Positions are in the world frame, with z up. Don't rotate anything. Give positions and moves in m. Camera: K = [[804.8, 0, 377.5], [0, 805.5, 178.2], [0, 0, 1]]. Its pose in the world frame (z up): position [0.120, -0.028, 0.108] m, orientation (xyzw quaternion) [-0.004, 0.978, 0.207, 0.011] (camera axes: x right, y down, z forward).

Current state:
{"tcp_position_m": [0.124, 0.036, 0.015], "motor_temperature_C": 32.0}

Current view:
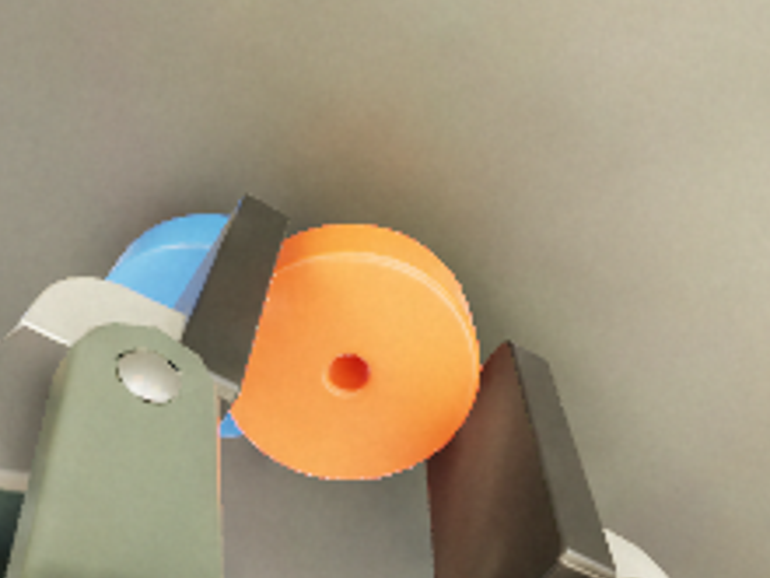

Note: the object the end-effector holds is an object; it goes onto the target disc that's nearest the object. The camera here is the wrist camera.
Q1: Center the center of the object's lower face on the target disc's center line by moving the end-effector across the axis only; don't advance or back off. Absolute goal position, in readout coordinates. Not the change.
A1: [0.145, 0.040, 0.015]

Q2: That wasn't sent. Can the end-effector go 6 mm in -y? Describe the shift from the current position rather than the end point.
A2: [0.000, -0.006, 0.000]
